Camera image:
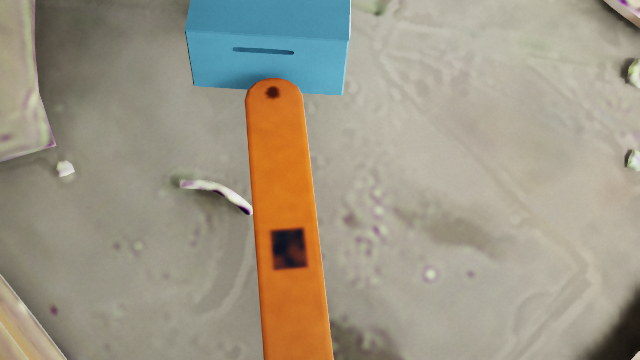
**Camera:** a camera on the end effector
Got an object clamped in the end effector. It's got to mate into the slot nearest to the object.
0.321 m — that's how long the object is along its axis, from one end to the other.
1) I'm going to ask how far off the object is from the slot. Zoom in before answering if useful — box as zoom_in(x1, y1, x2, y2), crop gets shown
zoom_in(150, 0, 390, 240)
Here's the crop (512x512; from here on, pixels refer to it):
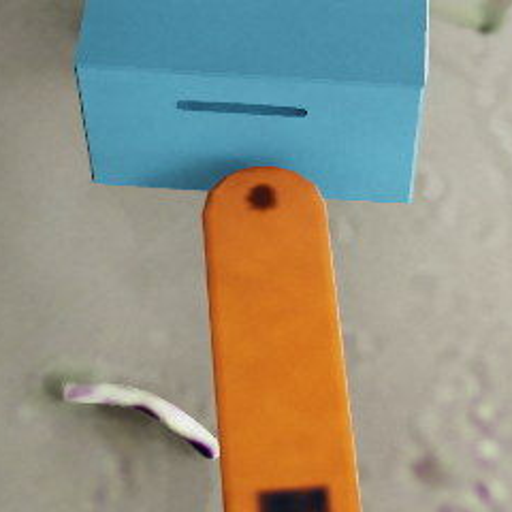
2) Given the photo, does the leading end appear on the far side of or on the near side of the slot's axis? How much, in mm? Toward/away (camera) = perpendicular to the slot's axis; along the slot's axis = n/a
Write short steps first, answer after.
Leading end at [259, 167], slot at [240, 108]
Gap along the axis ≈ 1.4 mm
Pushed straight in, it lands at [260, 158]
Its miss has a component of 46.9 px to the far side
Scale that way ≈ 5.57 px/mm
Offset = 46.9 / 5.57 = 8.4 mm
So: far side, 8.4 mm
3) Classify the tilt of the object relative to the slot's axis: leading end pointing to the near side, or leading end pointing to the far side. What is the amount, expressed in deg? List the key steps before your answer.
If it were straight, the object would be seen about 50° from end-on
It's seen about 54° from end-on
Its back end leans 54 - 50 = 4° to the far side, so its leading end points to the near side
So: near side, 4°
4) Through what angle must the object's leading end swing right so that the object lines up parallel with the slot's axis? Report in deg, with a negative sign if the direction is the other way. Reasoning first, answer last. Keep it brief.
Leading end at [259, 167]
30 mm back along its center line: [280, 387]
If it were straight, that would be at [237, 377]
The difference has a component of 44.0 px right
At about 9.05 px/mm, that's 44.0 / 9.05 = 4.9 mm
Its back end leans asin(4.9 / 30) = 9° that way, so its leading end points left
So: 9
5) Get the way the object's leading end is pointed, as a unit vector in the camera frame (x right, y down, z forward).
[-0.11, -0.88, 0.46]
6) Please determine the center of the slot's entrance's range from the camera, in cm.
18.4 cm
